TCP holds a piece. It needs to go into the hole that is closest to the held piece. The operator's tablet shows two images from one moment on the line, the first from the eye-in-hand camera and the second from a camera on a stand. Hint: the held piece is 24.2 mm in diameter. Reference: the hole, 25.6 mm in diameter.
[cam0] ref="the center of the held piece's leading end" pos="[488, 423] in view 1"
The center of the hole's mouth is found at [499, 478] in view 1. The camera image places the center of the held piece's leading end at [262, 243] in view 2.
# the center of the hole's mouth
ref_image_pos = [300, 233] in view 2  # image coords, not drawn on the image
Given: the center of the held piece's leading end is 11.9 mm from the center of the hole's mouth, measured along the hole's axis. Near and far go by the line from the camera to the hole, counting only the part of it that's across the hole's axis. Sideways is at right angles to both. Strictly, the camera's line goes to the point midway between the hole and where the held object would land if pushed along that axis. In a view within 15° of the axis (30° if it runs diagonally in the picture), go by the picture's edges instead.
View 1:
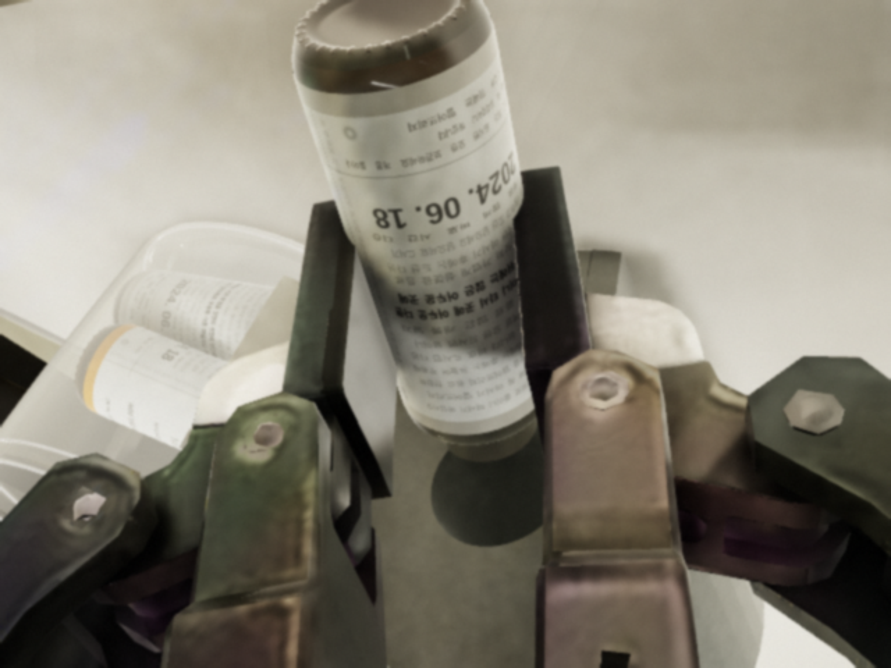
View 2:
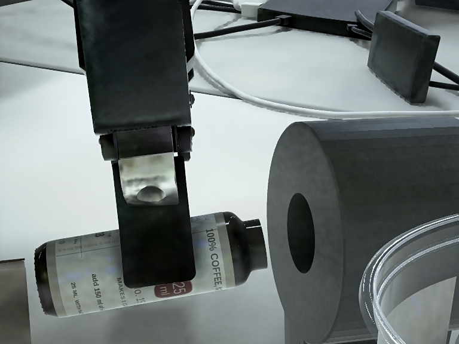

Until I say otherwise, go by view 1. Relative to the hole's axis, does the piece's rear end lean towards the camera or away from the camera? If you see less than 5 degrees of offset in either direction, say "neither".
neither
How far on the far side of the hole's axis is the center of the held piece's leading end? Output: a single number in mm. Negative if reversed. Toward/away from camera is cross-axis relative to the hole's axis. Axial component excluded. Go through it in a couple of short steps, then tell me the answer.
View 1: leading end at [488, 423], hole at [499, 478]
View 2: leading end at [262, 243], hole at [300, 233]
Let g be the gap along the axis, d the offset away from view 1's camera, and s the offset to the right in view 1
s ≈ 3.5 mm
In view 1 it looks 8.2 mm out along the axis: 0.62 g + 0.78 d - 0.01 s = 8.2
In view 2 it looks 12.2 mm out along the axis: 0.94 g - 0.13 d + 0.31 s = 12.2
Solving: g = 12.0 mm, d = 1.0 mm
So: 1.0
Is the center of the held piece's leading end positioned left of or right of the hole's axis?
Right
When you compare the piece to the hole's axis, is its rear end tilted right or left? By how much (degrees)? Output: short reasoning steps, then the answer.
Leading end at [488, 423]
50 mm back along its center line: [421, 160]
If it were straight, that would be at [345, 201]
The difference has a component of 86.0 px right
At about 7.86 px/mm, that's 86.0 / 7.86 = 10.9 mm
Its rear end leans asin(10.9 / 50) = 13° that way, so its leading end points left
So: Right, 13 degrees
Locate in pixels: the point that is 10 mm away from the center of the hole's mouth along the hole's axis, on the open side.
[477, 446]
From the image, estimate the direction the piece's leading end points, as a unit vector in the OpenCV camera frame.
[0.20, 0.74, 0.65]
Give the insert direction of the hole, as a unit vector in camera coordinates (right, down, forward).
[0.39, 0.63, 0.67]
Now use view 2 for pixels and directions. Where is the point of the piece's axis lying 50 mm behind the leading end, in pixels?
[105, 270]
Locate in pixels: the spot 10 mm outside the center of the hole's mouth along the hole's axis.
[270, 235]
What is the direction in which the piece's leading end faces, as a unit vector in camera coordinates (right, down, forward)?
[0.98, -0.16, 0.07]
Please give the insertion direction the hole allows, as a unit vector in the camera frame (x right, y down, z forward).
[0.96, -0.05, 0.26]
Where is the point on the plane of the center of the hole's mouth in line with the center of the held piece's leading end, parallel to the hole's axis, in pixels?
[298, 240]
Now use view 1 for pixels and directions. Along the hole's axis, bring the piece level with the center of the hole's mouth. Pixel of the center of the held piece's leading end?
[513, 462]
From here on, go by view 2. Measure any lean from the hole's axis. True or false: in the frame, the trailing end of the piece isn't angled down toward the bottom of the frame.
False
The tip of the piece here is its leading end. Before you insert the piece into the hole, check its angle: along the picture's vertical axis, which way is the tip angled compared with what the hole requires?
Up
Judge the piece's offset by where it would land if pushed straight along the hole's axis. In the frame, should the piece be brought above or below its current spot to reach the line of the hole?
Above
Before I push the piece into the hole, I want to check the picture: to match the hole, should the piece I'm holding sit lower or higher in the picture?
higher
